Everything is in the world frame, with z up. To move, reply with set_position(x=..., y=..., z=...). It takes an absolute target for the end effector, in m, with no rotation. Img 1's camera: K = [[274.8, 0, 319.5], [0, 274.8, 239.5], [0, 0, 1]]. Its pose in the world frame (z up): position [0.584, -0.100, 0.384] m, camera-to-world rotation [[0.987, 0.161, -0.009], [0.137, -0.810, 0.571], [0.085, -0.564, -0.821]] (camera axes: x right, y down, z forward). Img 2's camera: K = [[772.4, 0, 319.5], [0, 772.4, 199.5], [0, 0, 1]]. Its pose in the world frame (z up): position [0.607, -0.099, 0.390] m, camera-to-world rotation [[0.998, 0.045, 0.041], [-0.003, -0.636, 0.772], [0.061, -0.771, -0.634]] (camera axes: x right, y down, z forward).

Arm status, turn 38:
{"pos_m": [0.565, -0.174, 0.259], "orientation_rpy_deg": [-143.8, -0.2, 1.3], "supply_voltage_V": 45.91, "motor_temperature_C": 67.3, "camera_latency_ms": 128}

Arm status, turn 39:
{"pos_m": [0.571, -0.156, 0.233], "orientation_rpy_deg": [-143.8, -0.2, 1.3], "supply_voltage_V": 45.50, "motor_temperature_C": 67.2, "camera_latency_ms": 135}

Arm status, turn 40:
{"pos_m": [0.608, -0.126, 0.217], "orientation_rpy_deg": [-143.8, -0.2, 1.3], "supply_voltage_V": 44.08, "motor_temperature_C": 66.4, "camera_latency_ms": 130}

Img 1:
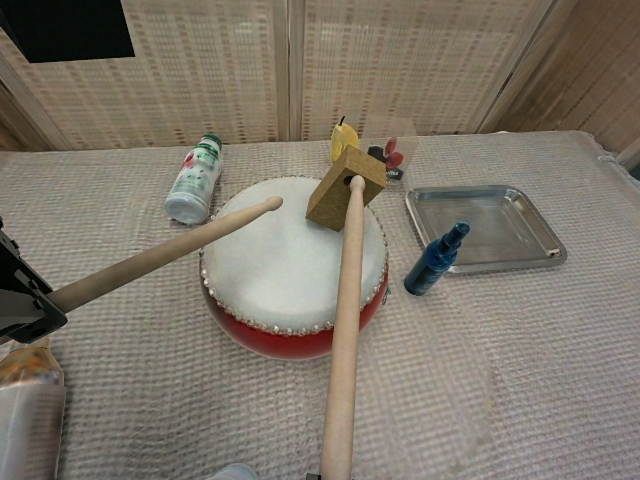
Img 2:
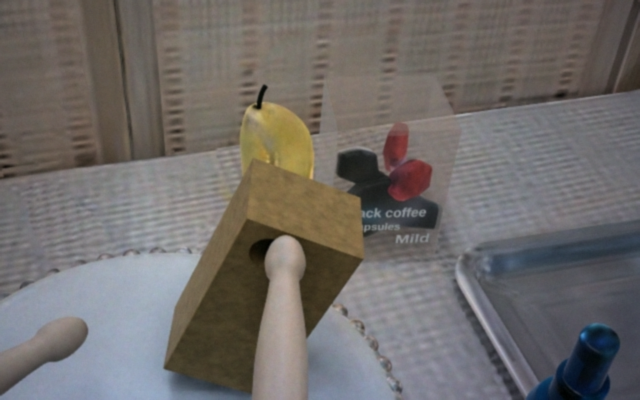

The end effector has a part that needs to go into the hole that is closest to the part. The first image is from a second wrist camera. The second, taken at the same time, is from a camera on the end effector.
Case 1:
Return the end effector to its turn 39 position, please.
set_position(x=0.571, y=-0.156, z=0.233)

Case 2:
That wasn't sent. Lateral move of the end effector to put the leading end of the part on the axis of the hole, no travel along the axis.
set_position(x=0.603, y=-0.126, z=0.210)
